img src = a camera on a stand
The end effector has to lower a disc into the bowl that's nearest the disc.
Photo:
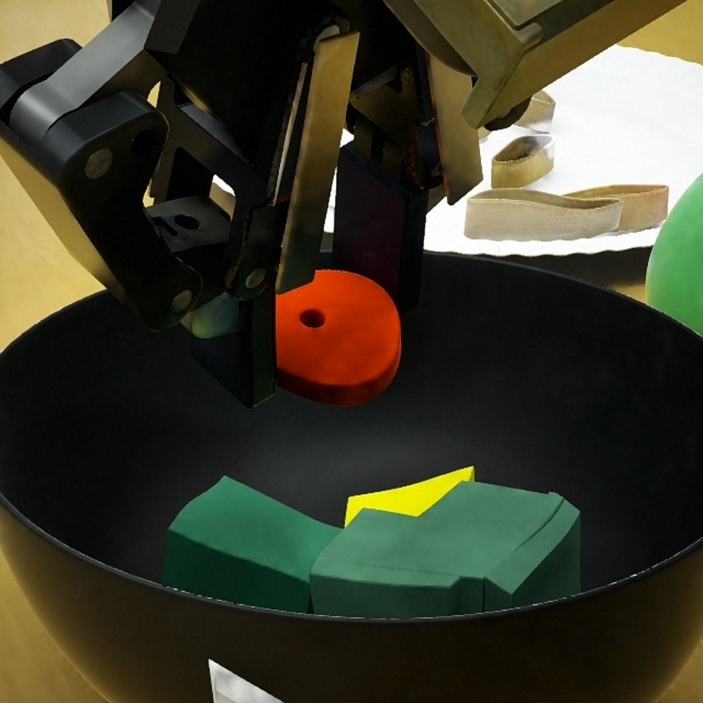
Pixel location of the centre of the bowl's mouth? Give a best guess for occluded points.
(365, 404)

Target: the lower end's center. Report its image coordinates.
(323, 349)

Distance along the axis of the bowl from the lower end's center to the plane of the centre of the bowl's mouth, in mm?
7.6 mm

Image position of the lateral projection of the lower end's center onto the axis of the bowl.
(366, 372)

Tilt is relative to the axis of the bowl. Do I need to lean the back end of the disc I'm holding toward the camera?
No.

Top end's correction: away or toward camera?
away

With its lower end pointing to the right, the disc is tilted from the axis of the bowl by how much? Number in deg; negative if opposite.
1

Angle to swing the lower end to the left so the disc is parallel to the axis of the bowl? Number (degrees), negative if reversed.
1

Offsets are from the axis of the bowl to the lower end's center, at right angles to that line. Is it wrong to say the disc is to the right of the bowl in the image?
Yes

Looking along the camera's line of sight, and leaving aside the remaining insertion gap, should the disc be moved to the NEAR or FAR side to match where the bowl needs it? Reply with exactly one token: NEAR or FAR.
NEAR

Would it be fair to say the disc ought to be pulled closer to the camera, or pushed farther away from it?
pulled
